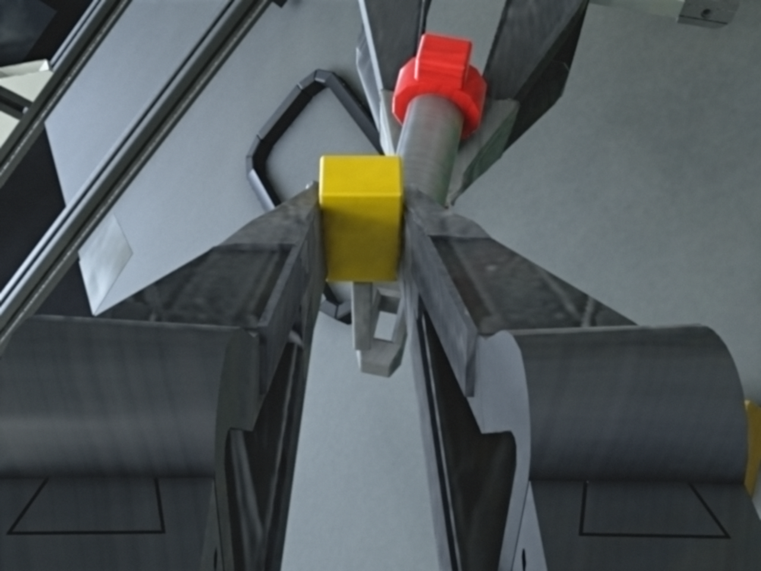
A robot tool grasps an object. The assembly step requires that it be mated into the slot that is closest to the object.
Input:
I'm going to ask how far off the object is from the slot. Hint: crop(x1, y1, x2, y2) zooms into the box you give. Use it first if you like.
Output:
crop(260, 260, 470, 470)
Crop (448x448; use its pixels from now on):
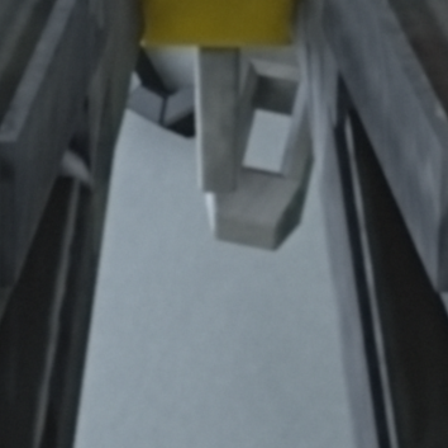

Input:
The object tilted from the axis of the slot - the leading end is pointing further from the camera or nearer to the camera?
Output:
Nearer

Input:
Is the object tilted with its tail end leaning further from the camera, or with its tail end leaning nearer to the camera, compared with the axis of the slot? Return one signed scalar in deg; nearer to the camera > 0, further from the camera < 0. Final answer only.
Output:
-5

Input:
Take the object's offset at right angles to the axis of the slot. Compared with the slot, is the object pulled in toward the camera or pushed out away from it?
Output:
Pulled in

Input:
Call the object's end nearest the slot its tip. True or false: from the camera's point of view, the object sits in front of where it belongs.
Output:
True

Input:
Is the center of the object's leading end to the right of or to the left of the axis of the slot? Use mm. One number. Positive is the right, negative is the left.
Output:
-4

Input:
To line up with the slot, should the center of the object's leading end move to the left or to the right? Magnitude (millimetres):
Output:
Right, 4 mm

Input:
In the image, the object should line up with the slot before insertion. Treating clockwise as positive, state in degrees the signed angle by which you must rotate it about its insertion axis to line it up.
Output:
+13°

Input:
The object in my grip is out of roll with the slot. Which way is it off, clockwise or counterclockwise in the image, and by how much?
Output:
Counterclockwise, by 13°.

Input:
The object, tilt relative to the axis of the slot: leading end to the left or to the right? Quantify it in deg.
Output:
0°
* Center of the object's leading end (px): (219, 176)
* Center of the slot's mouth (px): (268, 117)
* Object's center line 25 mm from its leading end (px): (217, 11)
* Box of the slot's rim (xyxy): [231, 65, 304, 171]
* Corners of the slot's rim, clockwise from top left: (255, 65), (304, 75), (281, 171), (231, 161)
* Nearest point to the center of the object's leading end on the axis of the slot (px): (268, 109)
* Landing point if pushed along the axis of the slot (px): (219, 184)
